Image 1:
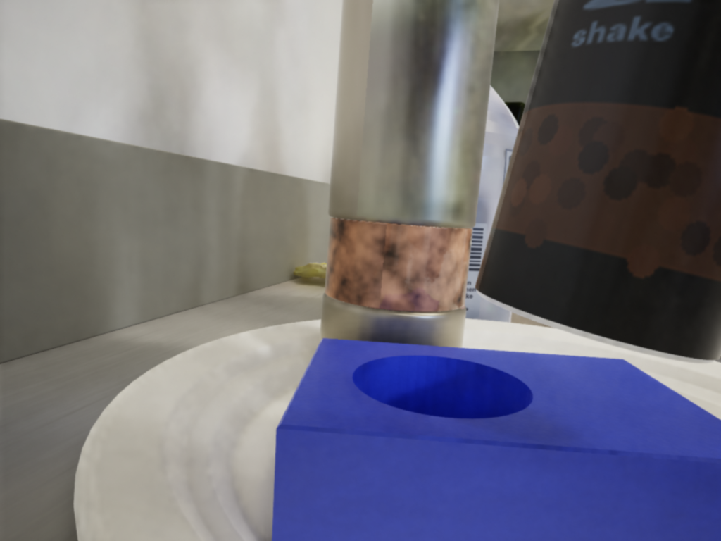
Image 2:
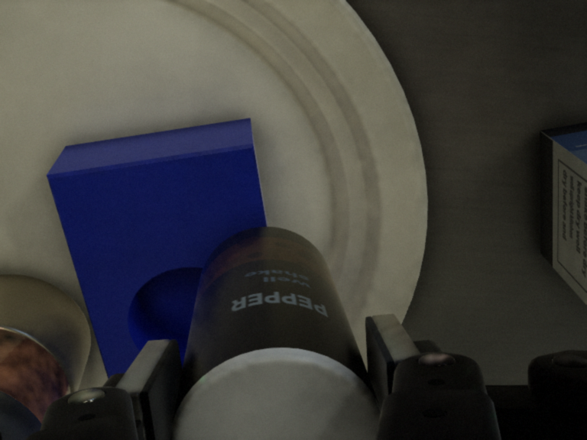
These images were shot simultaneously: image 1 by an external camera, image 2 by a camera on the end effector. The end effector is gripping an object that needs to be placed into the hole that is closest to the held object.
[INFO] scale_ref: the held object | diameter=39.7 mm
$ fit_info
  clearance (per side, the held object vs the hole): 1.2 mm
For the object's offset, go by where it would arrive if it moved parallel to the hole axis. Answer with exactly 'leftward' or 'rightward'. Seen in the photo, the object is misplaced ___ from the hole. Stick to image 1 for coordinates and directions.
rightward
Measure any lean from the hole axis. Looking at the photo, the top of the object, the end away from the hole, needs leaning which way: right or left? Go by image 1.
left
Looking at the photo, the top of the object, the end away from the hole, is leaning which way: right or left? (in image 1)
right
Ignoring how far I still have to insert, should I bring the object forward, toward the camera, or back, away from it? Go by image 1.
I should bring it back.
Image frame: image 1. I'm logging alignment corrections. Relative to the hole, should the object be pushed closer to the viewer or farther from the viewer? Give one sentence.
It should be pushed farther from the viewer.
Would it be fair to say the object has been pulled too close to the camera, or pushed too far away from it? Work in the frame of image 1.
pulled
